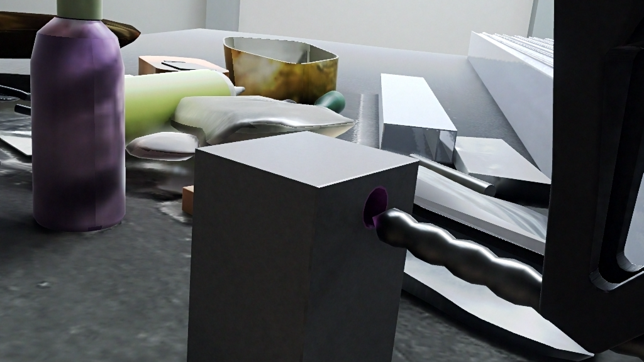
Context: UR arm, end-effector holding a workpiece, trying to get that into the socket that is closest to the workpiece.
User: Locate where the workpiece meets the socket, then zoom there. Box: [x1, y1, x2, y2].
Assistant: [330, 130, 490, 290]
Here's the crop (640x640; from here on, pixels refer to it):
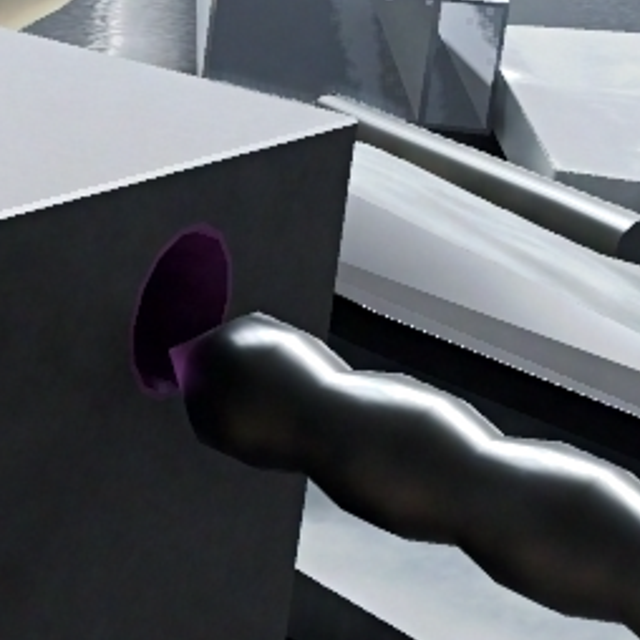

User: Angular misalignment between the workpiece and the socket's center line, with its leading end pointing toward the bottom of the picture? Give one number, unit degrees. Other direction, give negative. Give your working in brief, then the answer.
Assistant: Leading end at (168, 350)
30 mm back along its center line: (536, 516)
If it were straight, that would be at (561, 480)
The difference has a component of 41.8 px toward the bottom of the picture
At about 15.91 px/mm, that's 41.8 / 15.91 = 2.6 mm
Its tail end leans asin(2.6 / 30) = 5° that way, so its leading end points toward the top of the picture
Final answer: -5

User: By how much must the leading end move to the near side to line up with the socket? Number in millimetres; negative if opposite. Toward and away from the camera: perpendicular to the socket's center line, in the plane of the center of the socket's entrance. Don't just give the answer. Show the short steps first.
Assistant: Leading end at (168, 350), socket at (182, 311)
Gap along the axis ≈ 0.5 mm
Pushed straight in, it lands at (163, 348)
Its miss has a component of 6.7 px to the near side
Scale that way ≈ 7.14 px/mm
Offset = 6.7 / 7.14 = 0.9 mm
Final answer: -0.9

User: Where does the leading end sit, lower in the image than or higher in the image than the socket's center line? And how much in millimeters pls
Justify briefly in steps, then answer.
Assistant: Leading end at (168, 350), socket at (182, 311)
Gap along the axis ≈ 0.5 mm
Pushed straight in, it lands at (163, 348)
Its miss has a component of 40.5 px toward the bottom of the picture
Scale that way ≈ 14.24 px/mm
Offset = 40.5 / 14.24 = 2.8 mm
Final answer: 2.8 mm lower

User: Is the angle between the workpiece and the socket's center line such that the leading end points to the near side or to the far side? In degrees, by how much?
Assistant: 3° to the far side
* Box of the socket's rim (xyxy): [133, 230, 227, 393]
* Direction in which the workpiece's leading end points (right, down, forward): [-0.72, -0.31, 0.62]
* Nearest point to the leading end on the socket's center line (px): (187, 313)
